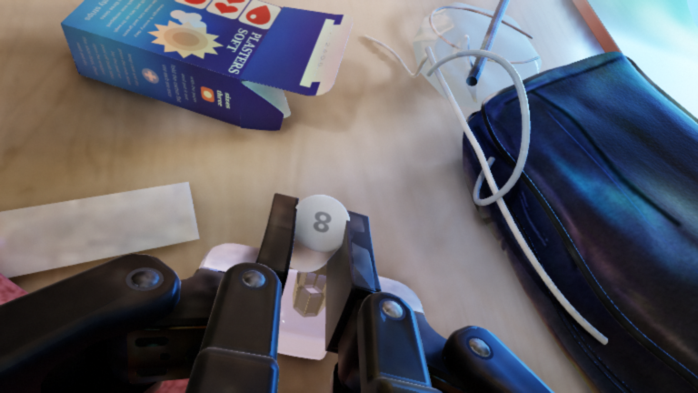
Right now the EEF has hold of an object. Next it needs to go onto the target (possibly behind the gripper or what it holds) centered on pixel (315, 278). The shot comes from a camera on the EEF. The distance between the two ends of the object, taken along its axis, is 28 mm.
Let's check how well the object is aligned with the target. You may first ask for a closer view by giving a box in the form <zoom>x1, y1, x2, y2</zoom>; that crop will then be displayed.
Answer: <zoom>220, 140, 410, 330</zoom>
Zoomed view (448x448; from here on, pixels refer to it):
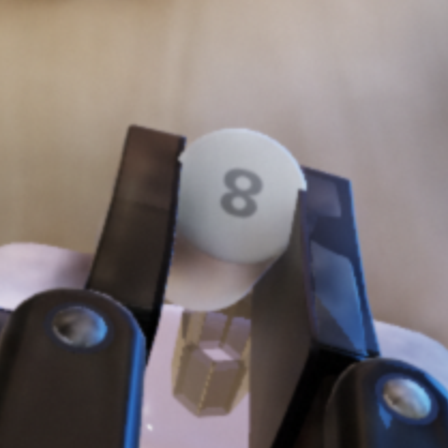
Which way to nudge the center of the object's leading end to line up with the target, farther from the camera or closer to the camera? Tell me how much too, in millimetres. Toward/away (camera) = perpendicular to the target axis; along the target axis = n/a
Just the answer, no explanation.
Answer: closer, 8.1 mm
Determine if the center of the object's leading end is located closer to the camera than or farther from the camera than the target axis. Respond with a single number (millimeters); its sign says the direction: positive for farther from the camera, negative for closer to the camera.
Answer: 8.1
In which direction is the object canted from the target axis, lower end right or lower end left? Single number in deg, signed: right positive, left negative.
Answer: -6.8
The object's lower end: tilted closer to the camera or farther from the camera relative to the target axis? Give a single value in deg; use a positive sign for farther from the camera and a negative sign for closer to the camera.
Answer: 8.5
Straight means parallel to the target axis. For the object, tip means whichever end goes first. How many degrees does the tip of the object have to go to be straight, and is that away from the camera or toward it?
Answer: 8.5°, toward the camera
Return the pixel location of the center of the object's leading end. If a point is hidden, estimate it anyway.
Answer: x=202, y=250
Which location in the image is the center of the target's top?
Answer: x=226, y=327
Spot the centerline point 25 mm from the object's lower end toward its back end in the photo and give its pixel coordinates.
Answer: x=236, y=199
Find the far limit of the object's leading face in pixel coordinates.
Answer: x=218, y=195
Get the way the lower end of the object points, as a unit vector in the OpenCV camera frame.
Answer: [-0.26, 0.36, 0.90]
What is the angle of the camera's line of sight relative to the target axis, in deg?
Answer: 21.1°
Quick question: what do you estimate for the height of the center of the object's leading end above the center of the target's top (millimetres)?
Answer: 6.1 mm
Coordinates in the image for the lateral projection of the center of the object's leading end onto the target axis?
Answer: x=230, y=311
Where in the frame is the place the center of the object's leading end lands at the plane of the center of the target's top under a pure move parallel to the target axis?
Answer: x=198, y=267
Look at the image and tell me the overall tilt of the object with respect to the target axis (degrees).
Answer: 10.9°
